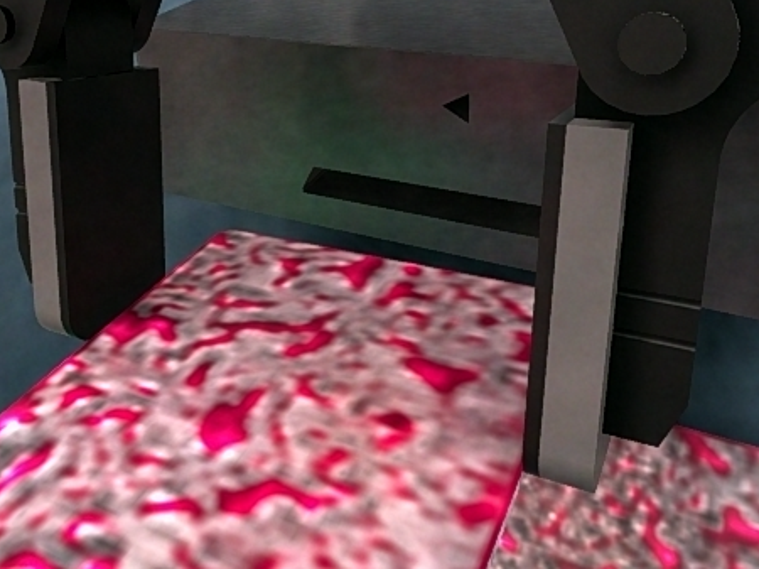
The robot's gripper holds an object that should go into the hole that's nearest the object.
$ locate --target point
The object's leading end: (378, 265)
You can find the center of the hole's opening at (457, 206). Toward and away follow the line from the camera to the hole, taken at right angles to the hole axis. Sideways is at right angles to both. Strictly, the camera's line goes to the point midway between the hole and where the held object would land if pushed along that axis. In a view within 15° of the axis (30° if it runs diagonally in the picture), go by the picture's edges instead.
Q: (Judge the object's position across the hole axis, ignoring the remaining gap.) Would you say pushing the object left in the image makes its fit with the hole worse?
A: Yes
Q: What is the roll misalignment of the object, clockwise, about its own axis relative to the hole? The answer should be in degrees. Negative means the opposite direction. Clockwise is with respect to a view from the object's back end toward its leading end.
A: -2
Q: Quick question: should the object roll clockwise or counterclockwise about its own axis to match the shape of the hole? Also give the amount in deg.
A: Clockwise, 2°
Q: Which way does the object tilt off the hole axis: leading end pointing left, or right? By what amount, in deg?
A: 0°
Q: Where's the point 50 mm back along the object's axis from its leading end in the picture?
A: (198, 491)
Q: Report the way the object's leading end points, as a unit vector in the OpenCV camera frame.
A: [0.52, -0.39, 0.76]
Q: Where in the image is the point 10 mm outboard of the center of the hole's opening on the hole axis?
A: (438, 233)
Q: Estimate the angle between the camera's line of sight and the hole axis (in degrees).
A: 33°
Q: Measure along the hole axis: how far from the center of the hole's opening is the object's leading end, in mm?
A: 25.2 mm
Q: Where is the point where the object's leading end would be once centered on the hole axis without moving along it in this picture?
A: (405, 279)
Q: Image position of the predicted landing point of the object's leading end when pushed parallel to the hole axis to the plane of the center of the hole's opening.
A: (433, 195)
